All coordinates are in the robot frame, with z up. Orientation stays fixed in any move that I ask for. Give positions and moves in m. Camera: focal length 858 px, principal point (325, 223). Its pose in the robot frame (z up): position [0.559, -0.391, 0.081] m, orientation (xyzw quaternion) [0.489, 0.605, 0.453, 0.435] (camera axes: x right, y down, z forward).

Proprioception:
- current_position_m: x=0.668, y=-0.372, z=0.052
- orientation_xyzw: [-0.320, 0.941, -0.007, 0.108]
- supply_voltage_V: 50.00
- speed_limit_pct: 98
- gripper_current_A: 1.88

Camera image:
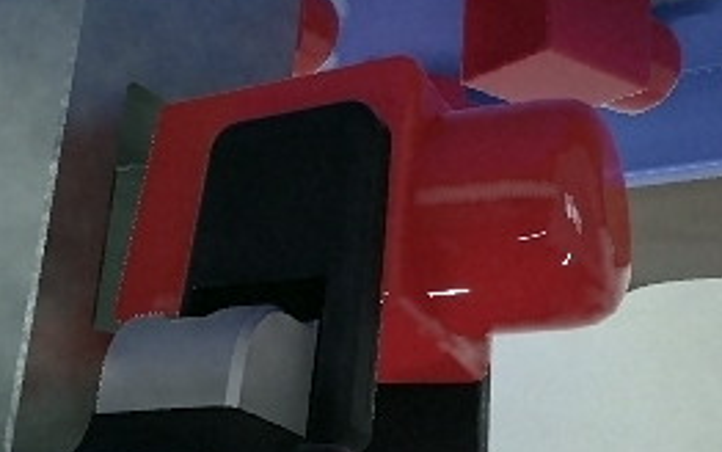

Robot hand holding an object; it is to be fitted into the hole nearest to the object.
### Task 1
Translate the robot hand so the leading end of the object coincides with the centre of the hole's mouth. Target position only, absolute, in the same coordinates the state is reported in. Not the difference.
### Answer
x=0.669, y=-0.375, z=0.049
